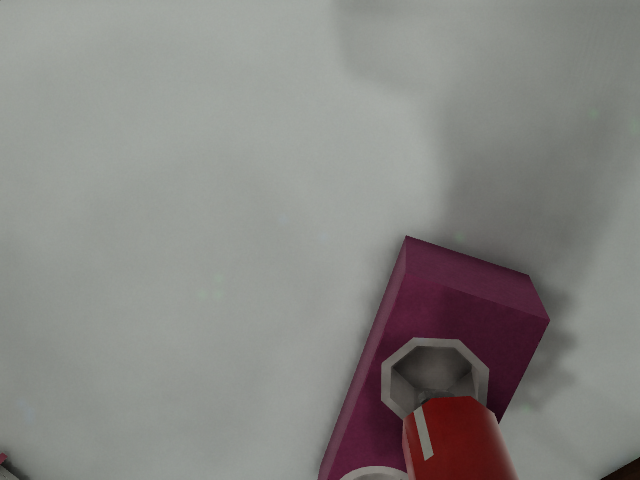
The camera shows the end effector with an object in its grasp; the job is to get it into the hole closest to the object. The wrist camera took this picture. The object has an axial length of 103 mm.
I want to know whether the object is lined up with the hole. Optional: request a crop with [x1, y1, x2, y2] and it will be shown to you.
[350, 290, 540, 480]
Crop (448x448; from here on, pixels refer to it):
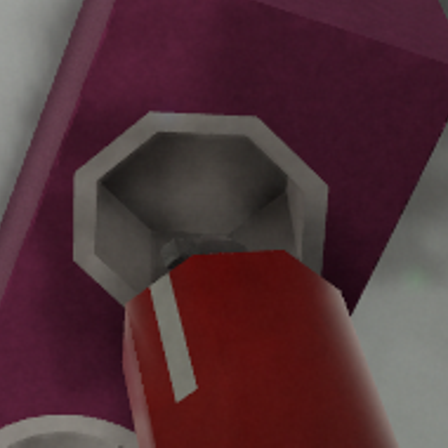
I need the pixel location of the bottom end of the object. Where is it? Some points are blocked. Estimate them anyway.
(209, 255)
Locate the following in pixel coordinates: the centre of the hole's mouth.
(197, 223)
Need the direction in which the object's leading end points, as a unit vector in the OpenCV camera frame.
[-0.05, -0.53, 0.85]
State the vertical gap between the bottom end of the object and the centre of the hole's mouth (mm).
2.2 mm
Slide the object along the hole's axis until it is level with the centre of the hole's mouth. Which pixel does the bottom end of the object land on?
(208, 248)
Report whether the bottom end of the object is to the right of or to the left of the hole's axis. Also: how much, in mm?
right, 1.5 mm
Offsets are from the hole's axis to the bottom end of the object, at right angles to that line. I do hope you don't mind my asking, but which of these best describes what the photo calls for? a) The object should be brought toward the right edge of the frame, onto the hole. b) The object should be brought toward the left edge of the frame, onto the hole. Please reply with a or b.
b
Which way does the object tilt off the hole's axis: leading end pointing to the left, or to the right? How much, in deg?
left, 9°
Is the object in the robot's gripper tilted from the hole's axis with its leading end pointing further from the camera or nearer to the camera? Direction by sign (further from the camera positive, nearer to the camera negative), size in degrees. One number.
-14
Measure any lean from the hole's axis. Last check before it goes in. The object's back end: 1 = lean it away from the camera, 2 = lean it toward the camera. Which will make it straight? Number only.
2
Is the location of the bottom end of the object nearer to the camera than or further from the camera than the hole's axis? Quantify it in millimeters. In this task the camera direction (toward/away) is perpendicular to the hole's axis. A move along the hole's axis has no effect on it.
further, 4.9 mm
